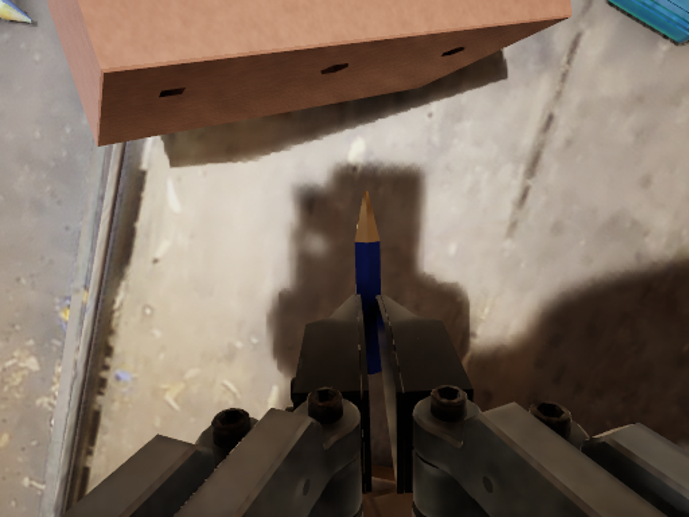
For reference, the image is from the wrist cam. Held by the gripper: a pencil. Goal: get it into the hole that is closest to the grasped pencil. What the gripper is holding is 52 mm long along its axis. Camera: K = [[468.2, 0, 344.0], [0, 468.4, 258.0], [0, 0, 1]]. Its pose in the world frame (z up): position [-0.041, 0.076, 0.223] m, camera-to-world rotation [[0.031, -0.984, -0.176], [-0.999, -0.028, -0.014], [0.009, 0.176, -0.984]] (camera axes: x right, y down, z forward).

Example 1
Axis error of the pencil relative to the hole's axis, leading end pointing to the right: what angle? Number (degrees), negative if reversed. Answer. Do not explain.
13
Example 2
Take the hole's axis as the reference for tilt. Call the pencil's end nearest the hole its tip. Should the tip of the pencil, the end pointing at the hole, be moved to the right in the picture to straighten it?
No
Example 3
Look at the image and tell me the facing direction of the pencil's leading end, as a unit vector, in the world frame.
[1.00, 0.06, 0.03]
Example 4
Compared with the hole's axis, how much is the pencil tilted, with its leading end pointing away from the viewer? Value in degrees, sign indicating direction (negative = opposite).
-1
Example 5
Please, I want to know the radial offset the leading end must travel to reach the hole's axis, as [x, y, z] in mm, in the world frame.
[0.1, -0.2, -9.7]
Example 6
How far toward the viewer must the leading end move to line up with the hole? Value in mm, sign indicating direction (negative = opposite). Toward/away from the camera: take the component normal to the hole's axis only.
-10
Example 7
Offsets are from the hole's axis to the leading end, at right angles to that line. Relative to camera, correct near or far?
Far
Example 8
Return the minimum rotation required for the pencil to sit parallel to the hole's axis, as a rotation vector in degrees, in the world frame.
[-1, 2, 13]
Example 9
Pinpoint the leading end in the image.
(365, 191)
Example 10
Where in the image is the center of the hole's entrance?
(334, 68)
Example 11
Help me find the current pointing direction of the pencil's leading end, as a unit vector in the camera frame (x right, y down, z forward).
[-0.03, -0.98, -0.21]
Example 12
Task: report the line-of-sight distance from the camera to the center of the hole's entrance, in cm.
14.1 cm
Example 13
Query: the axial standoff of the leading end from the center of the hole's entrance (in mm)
35 mm
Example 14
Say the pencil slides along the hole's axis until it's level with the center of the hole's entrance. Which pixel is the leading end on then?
(333, 60)
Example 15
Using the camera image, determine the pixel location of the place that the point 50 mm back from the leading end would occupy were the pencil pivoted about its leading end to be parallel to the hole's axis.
(408, 359)
